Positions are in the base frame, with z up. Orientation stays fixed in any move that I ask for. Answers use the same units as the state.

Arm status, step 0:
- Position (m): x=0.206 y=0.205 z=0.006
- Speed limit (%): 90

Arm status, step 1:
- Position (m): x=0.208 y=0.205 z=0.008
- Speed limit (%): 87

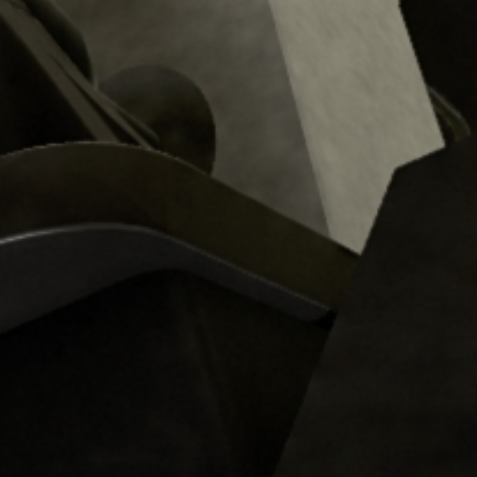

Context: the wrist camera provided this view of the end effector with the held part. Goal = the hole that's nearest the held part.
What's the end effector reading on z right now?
0.008 m
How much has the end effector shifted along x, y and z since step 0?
x=0.002 y=0.000 z=0.002
